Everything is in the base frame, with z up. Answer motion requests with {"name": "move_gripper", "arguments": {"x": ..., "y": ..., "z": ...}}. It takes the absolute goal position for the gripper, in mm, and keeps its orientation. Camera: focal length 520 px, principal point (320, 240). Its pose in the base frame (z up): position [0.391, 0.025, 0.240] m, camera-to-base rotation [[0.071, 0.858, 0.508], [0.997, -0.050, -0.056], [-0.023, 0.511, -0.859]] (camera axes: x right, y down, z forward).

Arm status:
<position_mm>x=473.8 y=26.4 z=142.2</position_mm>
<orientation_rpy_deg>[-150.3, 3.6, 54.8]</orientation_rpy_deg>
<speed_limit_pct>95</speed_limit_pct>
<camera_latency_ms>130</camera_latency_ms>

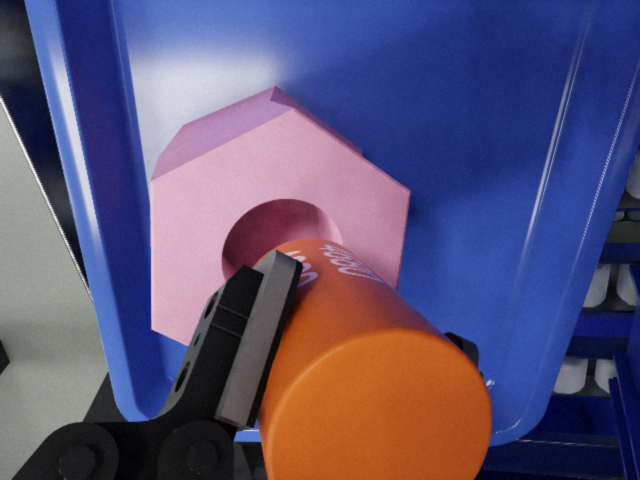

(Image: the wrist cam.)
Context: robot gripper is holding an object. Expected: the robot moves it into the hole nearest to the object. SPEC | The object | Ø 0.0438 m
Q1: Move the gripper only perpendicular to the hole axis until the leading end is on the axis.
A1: {"name": "move_gripper", "arguments": {"x": 466.9, "y": 24.1, "z": 141.4}}
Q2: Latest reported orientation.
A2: [-150.3, 3.6, 54.8]
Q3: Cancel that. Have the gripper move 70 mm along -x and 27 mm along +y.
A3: {"name": "move_gripper", "arguments": {"x": 403.8, "y": 53.4, "z": 142.2}}
